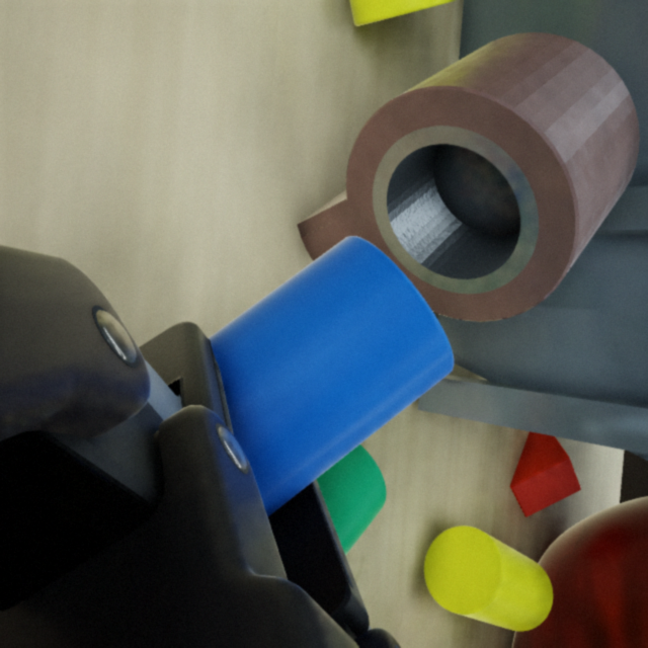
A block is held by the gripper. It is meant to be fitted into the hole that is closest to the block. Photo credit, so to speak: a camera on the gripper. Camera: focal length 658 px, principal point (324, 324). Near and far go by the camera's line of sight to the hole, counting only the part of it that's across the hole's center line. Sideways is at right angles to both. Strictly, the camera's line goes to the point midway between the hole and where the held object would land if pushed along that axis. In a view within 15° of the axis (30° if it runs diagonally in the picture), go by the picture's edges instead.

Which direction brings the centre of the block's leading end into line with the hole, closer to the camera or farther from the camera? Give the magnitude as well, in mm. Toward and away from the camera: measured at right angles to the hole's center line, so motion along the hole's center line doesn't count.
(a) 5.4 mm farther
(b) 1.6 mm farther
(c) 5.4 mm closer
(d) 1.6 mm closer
a

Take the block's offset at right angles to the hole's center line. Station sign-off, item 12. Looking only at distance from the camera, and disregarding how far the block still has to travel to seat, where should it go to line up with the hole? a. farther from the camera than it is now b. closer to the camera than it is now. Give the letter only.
a

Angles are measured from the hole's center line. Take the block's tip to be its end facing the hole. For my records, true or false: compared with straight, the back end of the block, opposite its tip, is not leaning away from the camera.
False

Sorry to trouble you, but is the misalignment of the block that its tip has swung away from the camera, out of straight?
No

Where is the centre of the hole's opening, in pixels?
(449, 215)

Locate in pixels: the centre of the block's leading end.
(399, 303)

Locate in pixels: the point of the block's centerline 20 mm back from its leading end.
(307, 373)

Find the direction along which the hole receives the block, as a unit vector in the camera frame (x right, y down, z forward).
[0.56, -0.51, 0.65]

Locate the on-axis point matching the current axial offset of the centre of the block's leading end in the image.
(361, 296)

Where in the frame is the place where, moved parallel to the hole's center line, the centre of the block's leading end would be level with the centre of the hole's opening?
(483, 218)

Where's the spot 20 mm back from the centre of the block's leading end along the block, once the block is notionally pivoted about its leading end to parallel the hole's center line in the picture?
(335, 367)

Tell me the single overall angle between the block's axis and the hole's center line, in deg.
32.6
